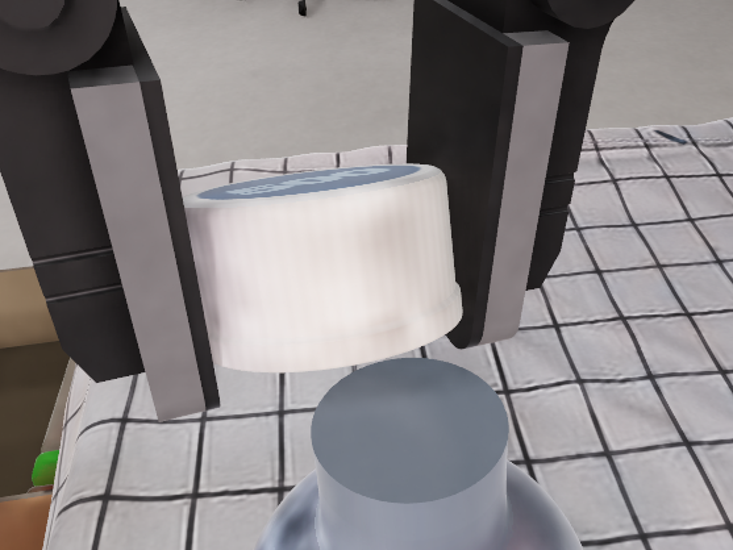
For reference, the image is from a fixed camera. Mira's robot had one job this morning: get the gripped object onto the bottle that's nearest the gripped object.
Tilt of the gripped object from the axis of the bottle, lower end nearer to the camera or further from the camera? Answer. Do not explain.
nearer
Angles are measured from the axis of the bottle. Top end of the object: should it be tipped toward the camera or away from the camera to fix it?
toward
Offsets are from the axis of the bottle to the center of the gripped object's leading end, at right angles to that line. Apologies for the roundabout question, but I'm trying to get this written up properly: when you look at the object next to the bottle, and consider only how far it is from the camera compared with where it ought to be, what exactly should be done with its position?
Move it closer to the camera
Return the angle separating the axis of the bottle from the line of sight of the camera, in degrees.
43°
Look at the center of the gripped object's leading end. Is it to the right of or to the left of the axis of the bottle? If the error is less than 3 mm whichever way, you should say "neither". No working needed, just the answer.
left
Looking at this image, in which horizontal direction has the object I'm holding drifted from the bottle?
To the left.
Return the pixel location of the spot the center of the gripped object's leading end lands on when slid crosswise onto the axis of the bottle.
(406, 350)
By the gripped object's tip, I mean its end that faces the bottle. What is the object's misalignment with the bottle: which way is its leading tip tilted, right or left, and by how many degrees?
Right, 3 degrees
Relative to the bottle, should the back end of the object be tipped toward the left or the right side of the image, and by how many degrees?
Toward the right side, 3 degrees
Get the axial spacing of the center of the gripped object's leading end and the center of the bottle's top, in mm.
12 mm
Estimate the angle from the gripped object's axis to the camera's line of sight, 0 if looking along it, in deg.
74°
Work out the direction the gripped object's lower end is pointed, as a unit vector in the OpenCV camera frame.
[0.11, 0.93, 0.35]
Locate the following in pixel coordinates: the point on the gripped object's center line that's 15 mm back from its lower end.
(313, 199)
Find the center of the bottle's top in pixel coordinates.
(409, 423)
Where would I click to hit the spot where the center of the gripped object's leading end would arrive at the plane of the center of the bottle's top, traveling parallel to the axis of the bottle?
(342, 398)
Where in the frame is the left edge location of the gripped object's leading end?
(202, 343)
